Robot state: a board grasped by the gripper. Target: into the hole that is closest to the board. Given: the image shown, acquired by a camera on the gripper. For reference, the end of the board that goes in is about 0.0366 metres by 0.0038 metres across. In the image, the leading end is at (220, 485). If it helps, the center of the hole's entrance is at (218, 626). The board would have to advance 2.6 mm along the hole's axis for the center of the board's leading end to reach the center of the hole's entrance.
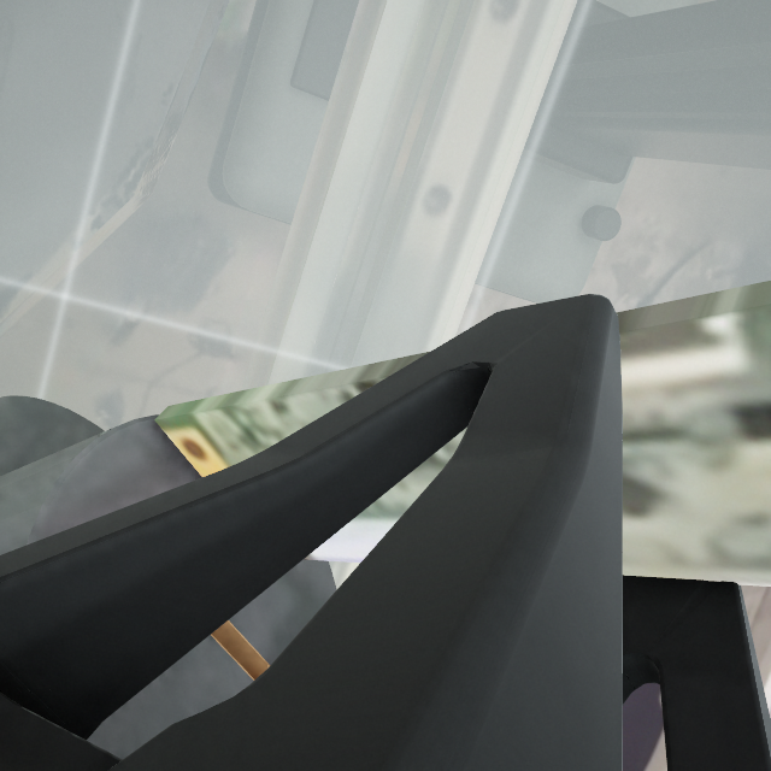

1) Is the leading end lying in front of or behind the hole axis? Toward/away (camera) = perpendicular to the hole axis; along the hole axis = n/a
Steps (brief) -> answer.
Leading end at (220, 485), hole at (218, 626)
Gap along the axis ≈ 2.6 mm
Pushed straight in, it lands at (210, 488)
Its miss has a component of 26.2 px away from the viewer
Scale that way ≈ 3.76 px/mm
Offset = 26.2 / 3.76 = 7.0 mm
So: behind

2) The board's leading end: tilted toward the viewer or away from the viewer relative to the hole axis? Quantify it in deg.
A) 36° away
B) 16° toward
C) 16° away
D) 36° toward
C

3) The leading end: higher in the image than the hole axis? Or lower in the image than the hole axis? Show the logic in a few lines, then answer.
Leading end at (220, 485), hole at (218, 626)
Gap along the axis ≈ 2.6 mm
Pushed straight in, it lands at (210, 488)
Its miss has a component of 134.7 px toward the top of the picture
Scale that way ≈ 5.54 px/mm
Offset = 134.7 / 5.54 = 24.3 mm
So: higher

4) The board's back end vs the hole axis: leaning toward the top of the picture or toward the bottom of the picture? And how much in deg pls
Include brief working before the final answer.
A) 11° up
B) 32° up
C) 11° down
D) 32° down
Leading end at (220, 485)
50 mm back along its center line: (418, 474)
If it were straight, that would be at (454, 402)
The difference has a component of 63.3 px toward the bottom of the picture
At about 6.62 px/mm, that's 63.3 / 6.62 = 9.6 mm
Its back end leans asin(9.6 / 50) = 11° that way, so its leading end points toward the top of the picture
So: C
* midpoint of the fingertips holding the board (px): (624, 447)
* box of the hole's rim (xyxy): [147, 546, 281, 700]
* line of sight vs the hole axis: 48°
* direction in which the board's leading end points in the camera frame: [-0.71, 0.12, 0.69]
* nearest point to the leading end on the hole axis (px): (229, 623)
